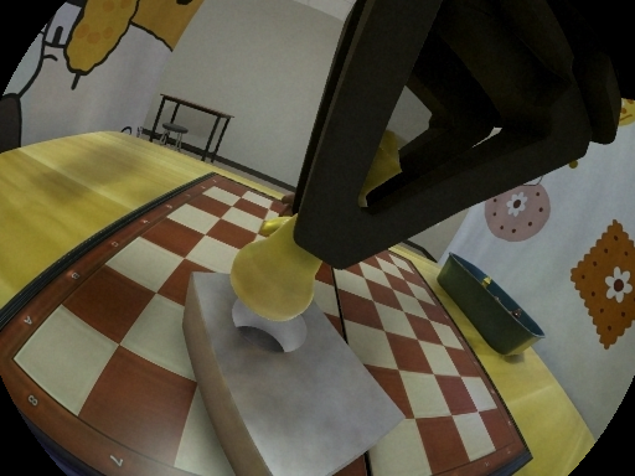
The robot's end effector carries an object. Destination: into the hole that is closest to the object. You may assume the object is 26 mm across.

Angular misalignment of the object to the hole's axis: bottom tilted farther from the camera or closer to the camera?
closer

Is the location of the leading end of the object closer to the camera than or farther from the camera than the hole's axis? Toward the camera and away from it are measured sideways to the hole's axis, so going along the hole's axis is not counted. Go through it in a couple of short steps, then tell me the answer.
Bottom at [265, 289], hole at [270, 319]
Gap along the axis ≈ 11.5 mm
Pushed straight in, it lands at [254, 314]
Its miss has a component of 2.2 px closer to the camera
Scale that way ≈ 2.0 px/mm
Offset = 2.2 / 2.0 = 1.1 mm
=> closer

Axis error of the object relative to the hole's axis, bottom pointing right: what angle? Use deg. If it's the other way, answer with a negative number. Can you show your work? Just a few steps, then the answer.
Bottom at [265, 289]
50 mm back along its center line: [375, 153]
If it were straight, that would be at [342, 130]
The difference has a component of 40.4 px right
At about 4.09 px/mm, that's 40.4 / 4.09 = 9.9 mm
Its top leans asin(9.9 / 50) = 11° that way, so its bottom points left
=> -11

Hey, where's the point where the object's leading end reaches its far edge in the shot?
[274, 271]

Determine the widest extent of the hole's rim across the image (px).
80 px

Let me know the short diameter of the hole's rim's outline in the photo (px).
53 px

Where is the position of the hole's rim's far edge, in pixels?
[280, 298]

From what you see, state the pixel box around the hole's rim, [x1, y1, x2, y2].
[232, 292, 306, 352]

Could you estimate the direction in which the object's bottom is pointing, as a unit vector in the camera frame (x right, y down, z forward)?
[-0.61, 0.74, 0.29]

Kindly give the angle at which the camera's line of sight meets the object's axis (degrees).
56°

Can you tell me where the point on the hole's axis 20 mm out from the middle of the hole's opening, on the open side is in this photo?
[293, 275]
